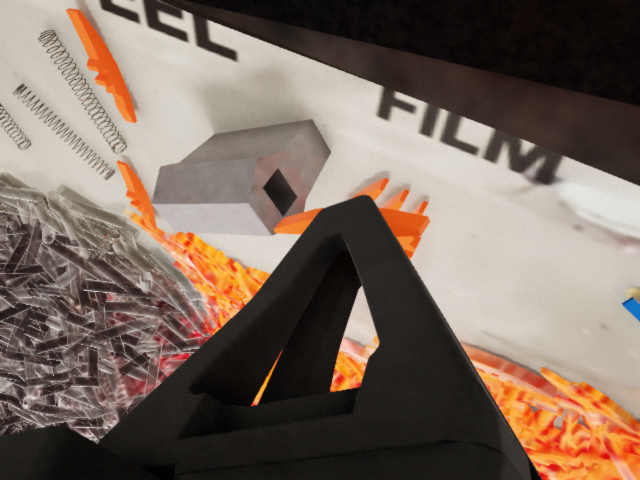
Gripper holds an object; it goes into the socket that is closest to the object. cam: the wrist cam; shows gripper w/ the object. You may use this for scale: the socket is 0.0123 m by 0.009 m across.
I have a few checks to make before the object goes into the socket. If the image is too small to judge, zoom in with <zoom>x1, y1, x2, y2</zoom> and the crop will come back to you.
<zoom>190, 150, 370, 330</zoom>
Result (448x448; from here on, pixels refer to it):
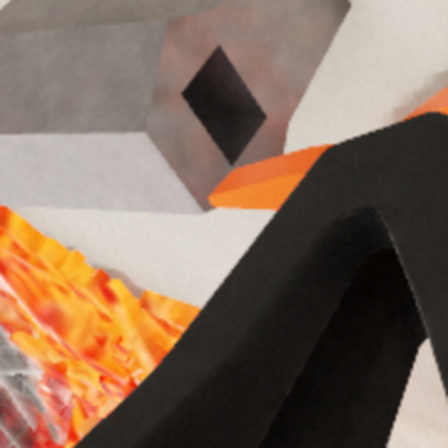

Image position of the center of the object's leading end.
(222, 187)

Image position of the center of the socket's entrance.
(225, 106)

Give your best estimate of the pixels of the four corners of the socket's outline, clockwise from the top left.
(219, 44), (267, 117), (231, 167), (180, 93)

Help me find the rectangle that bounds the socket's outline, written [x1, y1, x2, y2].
[180, 44, 267, 167]

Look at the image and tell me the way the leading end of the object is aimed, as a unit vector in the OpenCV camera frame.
[-0.76, -0.03, 0.65]

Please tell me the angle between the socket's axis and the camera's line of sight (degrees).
45°

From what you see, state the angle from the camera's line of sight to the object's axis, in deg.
45°

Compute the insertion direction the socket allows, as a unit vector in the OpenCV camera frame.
[-0.76, -0.04, 0.65]

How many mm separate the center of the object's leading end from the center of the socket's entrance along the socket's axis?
5.8 mm

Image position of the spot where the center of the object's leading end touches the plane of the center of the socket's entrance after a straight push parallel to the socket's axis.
(189, 186)

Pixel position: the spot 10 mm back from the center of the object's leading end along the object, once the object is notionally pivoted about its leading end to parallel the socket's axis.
(285, 189)

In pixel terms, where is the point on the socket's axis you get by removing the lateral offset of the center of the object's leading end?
(259, 105)

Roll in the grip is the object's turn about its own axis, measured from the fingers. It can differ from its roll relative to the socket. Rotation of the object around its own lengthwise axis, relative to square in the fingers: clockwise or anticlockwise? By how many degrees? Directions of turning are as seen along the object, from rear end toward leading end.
clockwise, 12°

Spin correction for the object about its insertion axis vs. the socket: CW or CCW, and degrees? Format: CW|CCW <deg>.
CCW 8

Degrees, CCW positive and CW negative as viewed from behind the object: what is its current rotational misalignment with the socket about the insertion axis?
-8°

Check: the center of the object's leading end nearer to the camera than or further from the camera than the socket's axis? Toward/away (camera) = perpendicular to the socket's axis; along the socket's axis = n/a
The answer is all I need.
nearer

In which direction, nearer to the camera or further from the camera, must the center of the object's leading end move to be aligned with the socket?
further

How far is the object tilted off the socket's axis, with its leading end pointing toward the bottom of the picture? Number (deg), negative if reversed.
0

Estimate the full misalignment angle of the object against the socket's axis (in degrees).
0°
